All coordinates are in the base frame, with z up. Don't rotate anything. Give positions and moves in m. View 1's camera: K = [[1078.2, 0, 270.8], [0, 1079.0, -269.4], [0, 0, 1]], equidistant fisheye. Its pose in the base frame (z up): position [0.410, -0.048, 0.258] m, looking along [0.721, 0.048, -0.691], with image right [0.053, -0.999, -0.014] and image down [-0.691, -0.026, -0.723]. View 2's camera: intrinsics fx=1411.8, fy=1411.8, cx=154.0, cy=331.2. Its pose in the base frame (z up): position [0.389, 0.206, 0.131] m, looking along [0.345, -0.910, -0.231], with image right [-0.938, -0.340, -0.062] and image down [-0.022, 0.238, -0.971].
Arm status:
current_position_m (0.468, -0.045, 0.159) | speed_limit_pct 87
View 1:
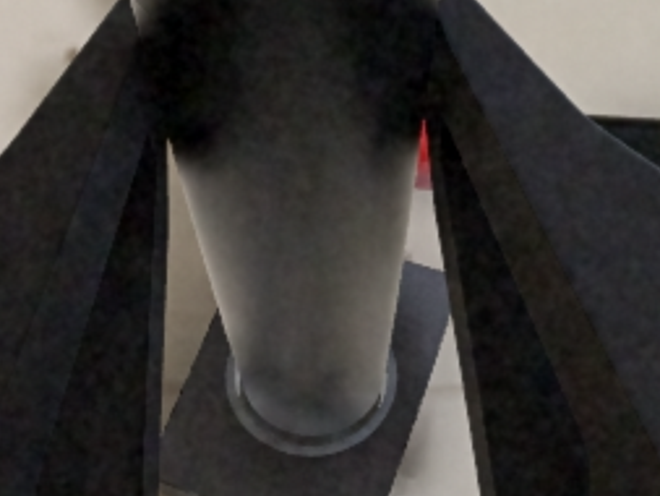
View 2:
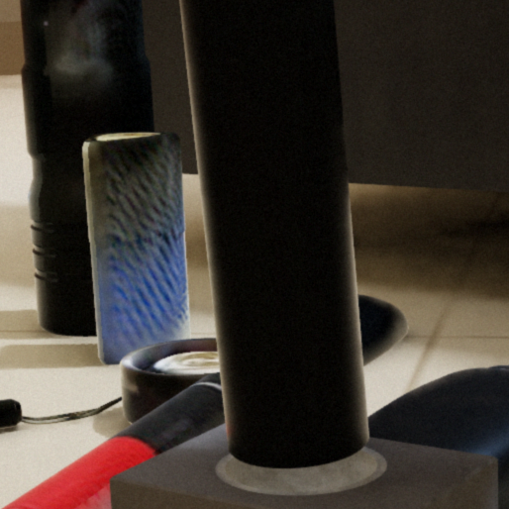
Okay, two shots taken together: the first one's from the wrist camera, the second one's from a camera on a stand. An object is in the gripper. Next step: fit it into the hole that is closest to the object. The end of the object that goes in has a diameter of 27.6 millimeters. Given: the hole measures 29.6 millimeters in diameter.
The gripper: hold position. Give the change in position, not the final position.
(0.000, 0.000, 0.000)
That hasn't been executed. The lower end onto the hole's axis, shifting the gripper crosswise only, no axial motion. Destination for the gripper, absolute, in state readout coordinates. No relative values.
(0.468, -0.045, 0.159)
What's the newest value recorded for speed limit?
87%
